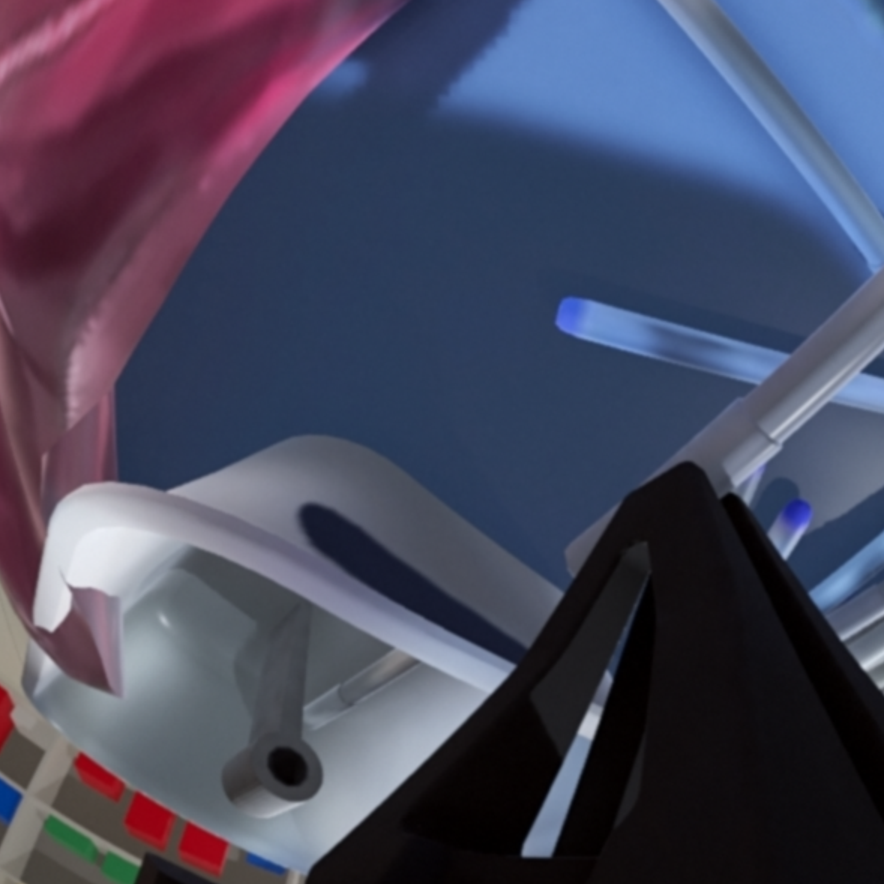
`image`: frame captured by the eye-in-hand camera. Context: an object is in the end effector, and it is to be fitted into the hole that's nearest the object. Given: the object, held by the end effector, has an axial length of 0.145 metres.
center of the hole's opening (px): [288, 766]
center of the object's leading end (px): [581, 571]
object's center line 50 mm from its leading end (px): [797, 388]
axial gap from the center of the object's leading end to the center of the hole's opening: 12.91 cm
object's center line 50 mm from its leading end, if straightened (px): [799, 389]
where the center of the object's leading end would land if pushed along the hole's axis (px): [300, 759]
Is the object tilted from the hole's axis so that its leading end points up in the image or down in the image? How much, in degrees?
down, 0.4°
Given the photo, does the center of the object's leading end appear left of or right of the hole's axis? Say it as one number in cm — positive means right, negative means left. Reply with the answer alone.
+0.22
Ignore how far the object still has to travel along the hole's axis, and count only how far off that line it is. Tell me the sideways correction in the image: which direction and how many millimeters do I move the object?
Left, 2.2 mm
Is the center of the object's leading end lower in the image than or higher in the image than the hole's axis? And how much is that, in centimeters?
higher, 0.45 cm
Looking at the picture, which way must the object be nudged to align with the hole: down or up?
Down
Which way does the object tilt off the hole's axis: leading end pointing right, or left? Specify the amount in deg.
right, 0.3°
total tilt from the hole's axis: 0.5°
